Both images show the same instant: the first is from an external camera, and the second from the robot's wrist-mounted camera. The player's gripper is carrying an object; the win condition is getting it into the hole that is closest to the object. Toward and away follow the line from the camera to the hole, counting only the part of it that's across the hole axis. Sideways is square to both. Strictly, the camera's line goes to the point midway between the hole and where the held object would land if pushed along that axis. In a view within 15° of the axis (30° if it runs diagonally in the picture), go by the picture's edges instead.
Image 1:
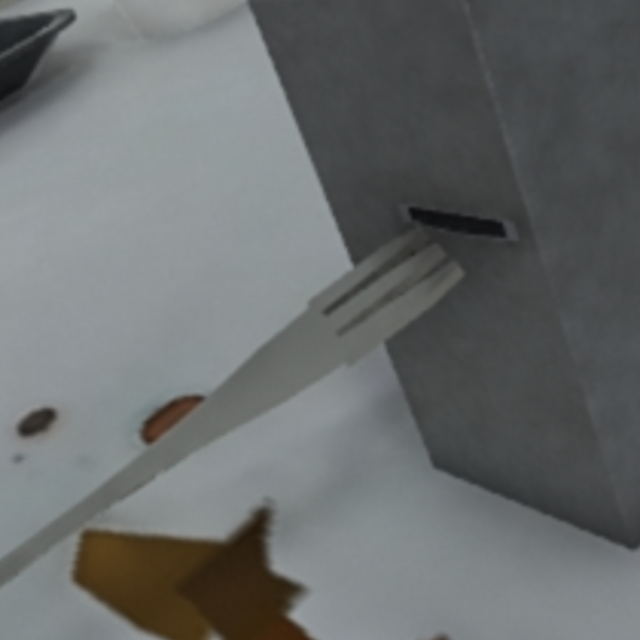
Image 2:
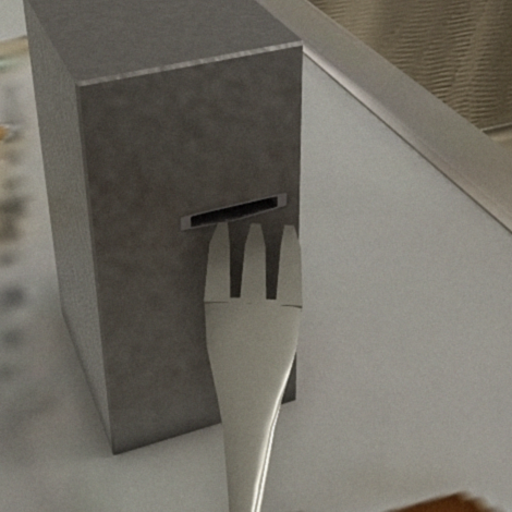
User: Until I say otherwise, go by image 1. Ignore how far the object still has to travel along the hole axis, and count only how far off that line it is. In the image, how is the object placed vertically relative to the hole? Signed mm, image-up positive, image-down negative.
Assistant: -1.3 mm
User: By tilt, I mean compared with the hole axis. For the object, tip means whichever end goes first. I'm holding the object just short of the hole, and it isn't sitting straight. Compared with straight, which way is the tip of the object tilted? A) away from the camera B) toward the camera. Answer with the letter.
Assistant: B
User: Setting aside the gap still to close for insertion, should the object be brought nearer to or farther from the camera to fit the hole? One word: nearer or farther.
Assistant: farther
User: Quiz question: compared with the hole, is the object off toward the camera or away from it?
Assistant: Toward it
